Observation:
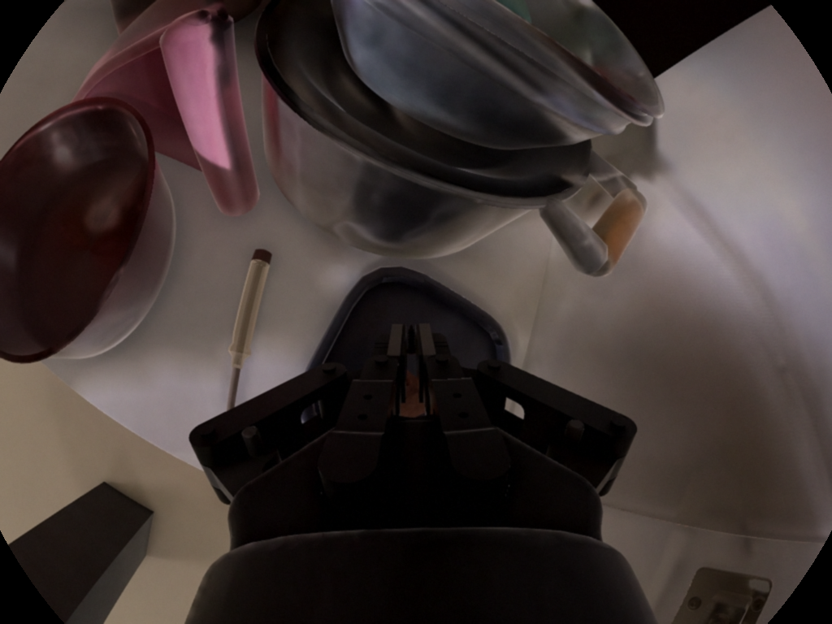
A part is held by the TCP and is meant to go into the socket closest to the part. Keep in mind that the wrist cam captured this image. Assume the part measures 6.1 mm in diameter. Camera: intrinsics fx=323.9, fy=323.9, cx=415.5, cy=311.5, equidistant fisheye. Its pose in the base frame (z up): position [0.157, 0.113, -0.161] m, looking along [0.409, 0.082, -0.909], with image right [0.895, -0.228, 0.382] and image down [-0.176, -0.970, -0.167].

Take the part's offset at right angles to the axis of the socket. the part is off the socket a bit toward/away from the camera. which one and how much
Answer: away, 3 mm
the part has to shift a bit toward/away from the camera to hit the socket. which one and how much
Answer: toward, 3 mm
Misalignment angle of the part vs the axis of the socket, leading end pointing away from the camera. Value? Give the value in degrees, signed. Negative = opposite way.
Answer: -15
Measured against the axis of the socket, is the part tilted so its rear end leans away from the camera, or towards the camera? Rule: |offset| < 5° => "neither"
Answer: Away
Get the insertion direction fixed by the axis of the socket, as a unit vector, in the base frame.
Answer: [0.00, -0.85, -0.52]
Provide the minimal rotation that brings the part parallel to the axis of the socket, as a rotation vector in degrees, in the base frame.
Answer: [14, -3, 5]
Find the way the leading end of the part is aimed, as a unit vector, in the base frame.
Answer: [-0.10, -0.95, -0.30]
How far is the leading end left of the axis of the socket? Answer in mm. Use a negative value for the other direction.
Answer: -3
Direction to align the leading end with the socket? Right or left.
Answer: Left
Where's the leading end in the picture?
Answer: [411, 353]
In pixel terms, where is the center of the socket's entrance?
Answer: [405, 382]
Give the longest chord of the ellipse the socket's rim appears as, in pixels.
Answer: 13 px
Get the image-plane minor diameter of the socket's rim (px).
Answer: 8 px
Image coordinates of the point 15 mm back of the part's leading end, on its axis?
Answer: [411, 323]
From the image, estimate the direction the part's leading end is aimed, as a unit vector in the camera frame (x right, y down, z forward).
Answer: [0.01, 0.99, 0.15]
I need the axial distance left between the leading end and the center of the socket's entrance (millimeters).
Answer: 16 mm
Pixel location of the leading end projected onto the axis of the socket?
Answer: [405, 356]
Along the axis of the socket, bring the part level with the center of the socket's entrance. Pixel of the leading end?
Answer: [411, 379]
